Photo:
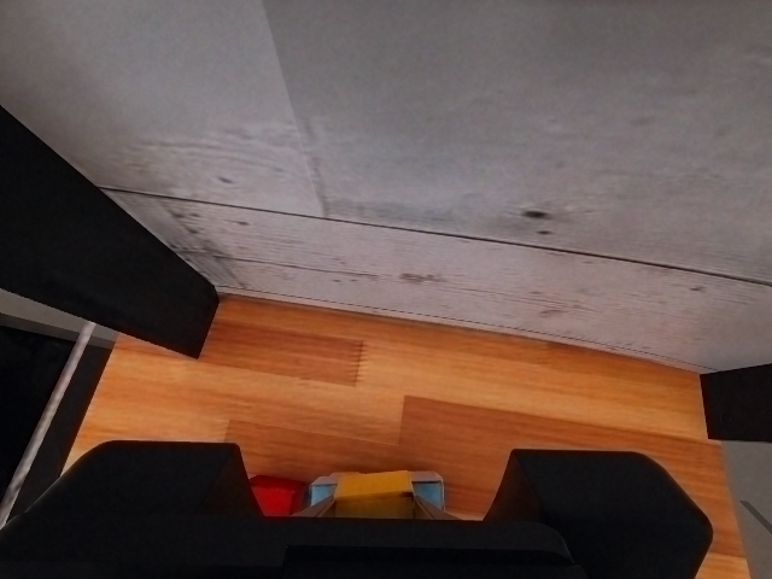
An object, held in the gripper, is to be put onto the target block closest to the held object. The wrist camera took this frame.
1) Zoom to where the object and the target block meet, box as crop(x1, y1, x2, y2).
crop(280, 279, 580, 579)
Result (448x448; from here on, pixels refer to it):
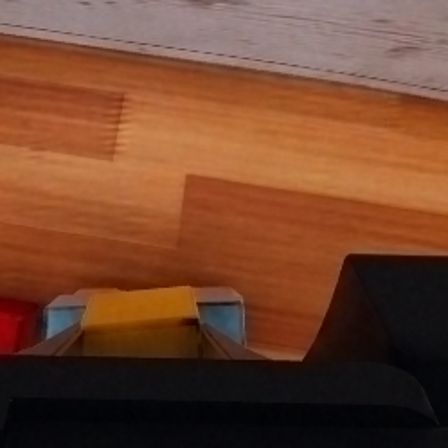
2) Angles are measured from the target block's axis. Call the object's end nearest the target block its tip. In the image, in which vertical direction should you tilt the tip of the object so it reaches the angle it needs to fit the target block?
Down
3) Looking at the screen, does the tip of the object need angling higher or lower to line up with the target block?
Lower
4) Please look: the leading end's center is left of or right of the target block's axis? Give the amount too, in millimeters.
0.4 mm right
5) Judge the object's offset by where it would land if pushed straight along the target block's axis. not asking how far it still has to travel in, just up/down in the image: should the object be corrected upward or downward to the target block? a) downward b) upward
a
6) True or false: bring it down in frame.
True
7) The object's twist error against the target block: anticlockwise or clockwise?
The twist error is anticlockwise.
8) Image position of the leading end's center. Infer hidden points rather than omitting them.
[145, 343]
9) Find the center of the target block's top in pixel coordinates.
[144, 359]
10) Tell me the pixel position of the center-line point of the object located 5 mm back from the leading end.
[145, 350]
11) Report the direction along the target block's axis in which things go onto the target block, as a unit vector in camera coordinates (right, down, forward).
[-0.02, 0.34, 0.94]
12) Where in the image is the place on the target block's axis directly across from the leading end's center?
[144, 363]
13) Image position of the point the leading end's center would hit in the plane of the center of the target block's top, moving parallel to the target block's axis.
[145, 340]
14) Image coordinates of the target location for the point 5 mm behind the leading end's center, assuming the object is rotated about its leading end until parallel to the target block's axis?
[145, 347]
